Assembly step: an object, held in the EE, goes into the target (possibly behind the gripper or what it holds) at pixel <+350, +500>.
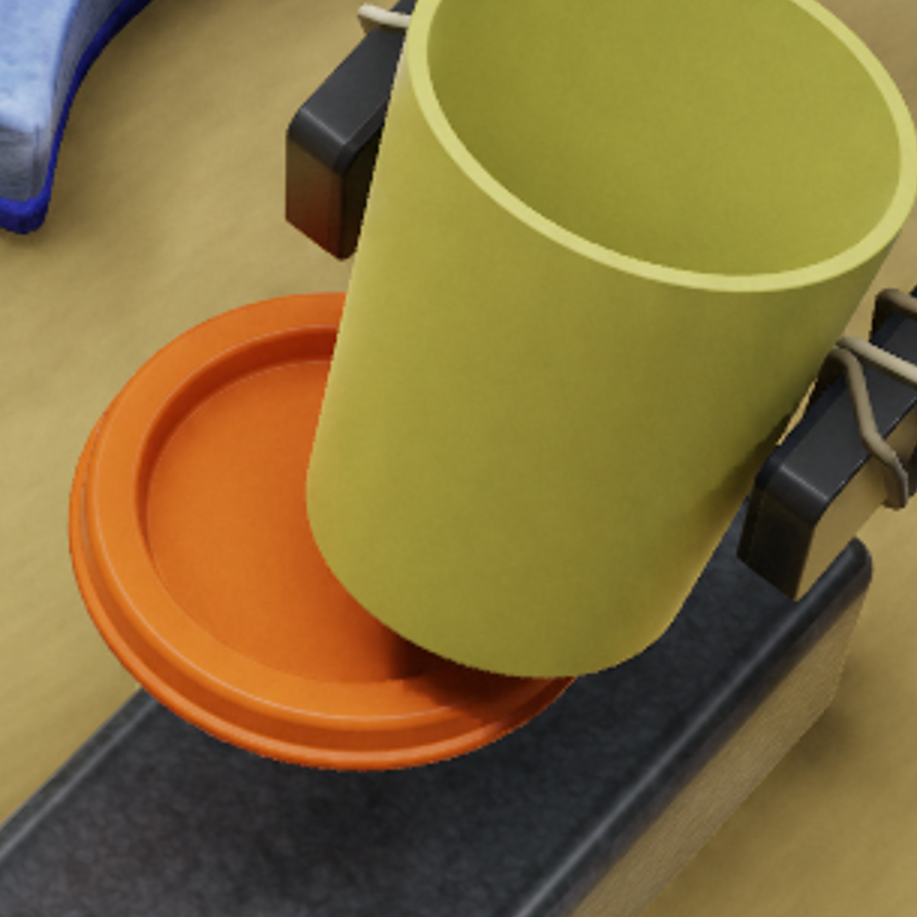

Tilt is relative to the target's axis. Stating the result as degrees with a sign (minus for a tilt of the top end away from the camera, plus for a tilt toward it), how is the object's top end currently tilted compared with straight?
-11°
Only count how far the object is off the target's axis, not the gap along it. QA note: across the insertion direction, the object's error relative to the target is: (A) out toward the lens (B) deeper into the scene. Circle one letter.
A
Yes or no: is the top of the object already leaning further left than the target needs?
no
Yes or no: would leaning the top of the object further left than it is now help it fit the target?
yes
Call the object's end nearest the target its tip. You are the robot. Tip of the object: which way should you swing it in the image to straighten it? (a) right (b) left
a
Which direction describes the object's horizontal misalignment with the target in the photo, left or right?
Right
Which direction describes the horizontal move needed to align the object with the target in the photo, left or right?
Left
